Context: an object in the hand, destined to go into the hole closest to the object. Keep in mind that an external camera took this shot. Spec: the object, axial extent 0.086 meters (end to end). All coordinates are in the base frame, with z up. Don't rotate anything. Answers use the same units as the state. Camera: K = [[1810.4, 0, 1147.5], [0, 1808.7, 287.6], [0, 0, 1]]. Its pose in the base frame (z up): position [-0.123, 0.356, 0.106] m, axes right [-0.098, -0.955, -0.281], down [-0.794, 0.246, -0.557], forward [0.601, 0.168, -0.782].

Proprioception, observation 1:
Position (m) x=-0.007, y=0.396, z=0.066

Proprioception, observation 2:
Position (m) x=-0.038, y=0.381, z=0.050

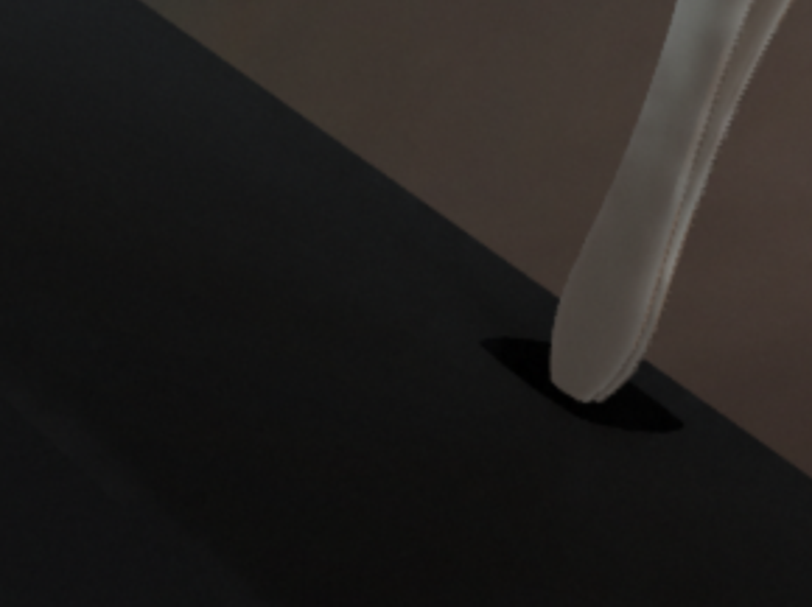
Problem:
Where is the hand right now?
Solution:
x=-0.038, y=0.381, z=0.050
